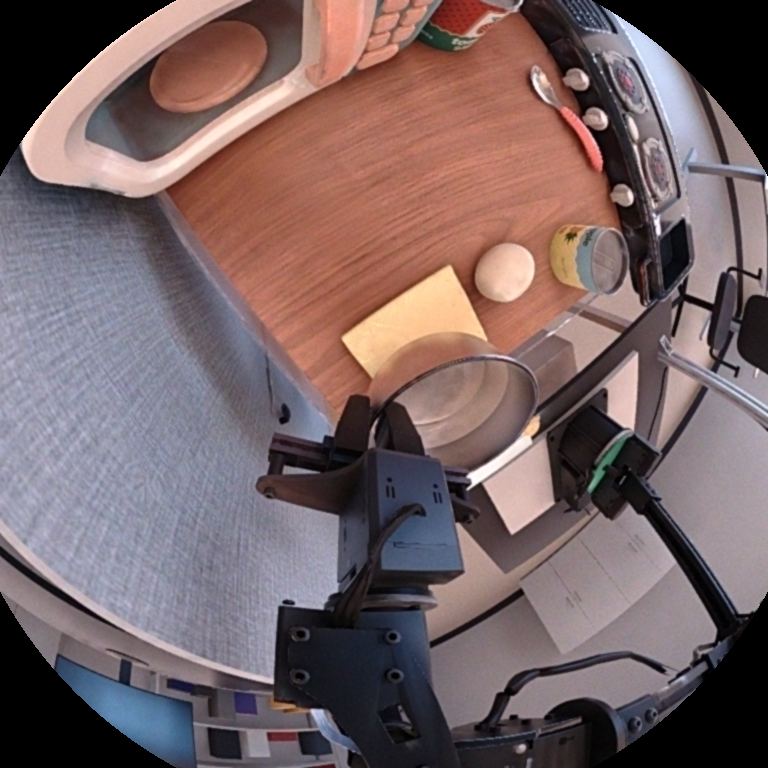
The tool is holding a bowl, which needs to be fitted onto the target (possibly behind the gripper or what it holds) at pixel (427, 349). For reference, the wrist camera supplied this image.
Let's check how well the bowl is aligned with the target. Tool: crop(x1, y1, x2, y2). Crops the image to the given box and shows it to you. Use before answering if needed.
crop(270, 240, 560, 530)
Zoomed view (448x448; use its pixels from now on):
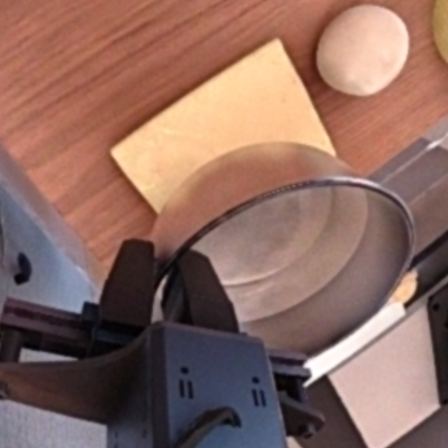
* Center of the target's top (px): (243, 169)
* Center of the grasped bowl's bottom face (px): (250, 222)
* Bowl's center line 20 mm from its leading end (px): (265, 251)
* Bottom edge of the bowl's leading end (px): (237, 283)
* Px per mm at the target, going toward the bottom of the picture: 1.7
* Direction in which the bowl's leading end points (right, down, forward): [-0.21, -0.64, 0.74]
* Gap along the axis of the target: 43.7 mm
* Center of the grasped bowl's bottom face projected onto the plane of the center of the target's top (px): (220, 188)
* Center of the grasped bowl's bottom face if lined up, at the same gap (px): (277, 200)
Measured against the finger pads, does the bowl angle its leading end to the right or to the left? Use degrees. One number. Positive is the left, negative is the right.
+10
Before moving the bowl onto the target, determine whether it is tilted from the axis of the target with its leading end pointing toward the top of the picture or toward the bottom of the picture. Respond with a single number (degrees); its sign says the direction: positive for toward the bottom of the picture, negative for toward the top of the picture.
-14
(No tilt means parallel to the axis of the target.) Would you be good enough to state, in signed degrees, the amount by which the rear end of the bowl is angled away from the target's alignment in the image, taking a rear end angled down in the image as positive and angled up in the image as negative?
+14°
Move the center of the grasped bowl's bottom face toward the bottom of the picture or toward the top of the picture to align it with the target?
Up
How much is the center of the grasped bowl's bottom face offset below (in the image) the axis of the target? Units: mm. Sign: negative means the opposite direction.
+10.0
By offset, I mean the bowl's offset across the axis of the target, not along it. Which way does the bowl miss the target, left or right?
left
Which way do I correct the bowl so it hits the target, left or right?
right
